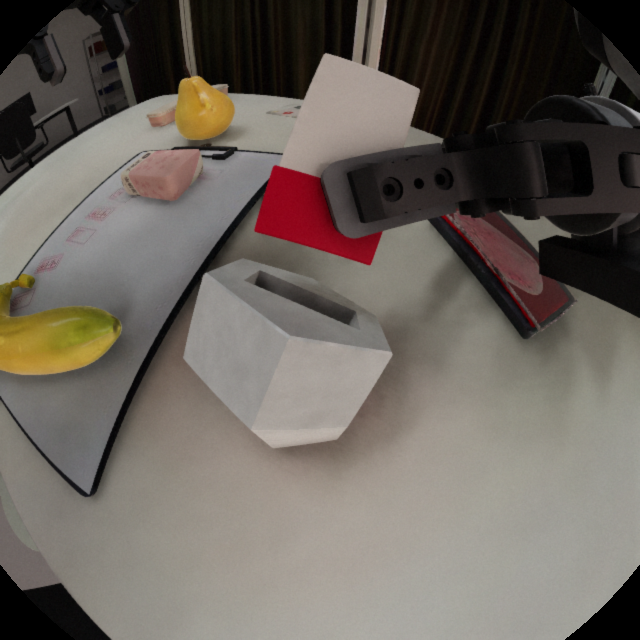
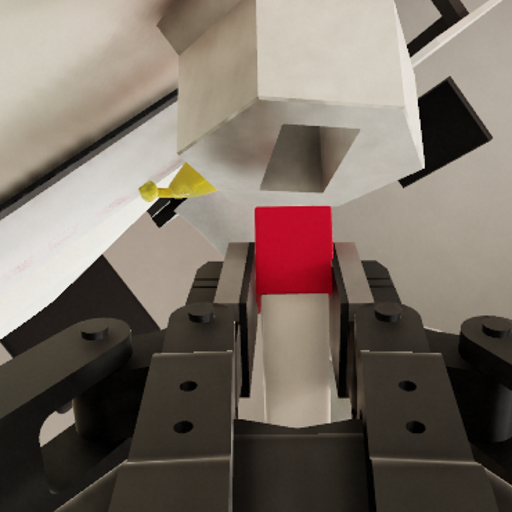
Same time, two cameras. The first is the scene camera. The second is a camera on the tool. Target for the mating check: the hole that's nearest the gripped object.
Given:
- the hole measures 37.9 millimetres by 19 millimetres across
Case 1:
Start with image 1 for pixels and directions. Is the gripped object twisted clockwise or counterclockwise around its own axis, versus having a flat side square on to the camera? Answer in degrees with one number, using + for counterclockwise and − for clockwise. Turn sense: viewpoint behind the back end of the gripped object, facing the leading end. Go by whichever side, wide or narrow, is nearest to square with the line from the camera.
5
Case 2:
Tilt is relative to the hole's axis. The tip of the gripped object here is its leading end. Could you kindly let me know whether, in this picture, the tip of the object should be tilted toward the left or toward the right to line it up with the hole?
The tip should be tilted toward the left.
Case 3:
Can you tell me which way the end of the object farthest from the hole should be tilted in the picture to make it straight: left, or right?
Right
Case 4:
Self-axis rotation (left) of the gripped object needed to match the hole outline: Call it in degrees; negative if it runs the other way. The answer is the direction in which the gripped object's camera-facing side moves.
8
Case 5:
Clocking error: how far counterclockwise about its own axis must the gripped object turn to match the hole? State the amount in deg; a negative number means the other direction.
-8
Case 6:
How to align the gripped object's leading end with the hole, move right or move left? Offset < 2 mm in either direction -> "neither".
right
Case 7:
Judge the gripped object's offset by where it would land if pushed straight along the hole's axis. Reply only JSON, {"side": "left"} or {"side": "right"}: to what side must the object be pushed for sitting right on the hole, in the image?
{"side": "right"}
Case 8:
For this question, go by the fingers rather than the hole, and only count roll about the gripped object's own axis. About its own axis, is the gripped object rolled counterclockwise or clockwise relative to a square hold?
clockwise
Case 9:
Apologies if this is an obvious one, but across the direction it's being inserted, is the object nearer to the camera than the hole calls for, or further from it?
further
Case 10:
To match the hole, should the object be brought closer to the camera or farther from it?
Closer
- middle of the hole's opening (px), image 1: [305, 297]
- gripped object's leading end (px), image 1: [312, 244]
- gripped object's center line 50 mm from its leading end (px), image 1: [358, 107]
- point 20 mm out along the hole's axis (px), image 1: [330, 240]
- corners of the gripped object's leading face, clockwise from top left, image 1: [253, 231], [260, 228], [358, 256], [371, 266]
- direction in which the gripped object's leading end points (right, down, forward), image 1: [-0.30, 0.89, 0.34]
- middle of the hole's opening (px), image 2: [305, 162]
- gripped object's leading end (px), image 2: [289, 225]
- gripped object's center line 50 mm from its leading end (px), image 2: [294, 424]
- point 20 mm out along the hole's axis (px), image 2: [308, 233]
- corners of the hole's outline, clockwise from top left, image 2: [282, 123], [361, 128], [322, 193], [258, 190]
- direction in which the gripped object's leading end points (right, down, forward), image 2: [-0.02, -0.97, 0.22]
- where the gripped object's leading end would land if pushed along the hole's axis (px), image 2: [287, 169]
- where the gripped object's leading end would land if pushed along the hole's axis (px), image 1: [293, 288]
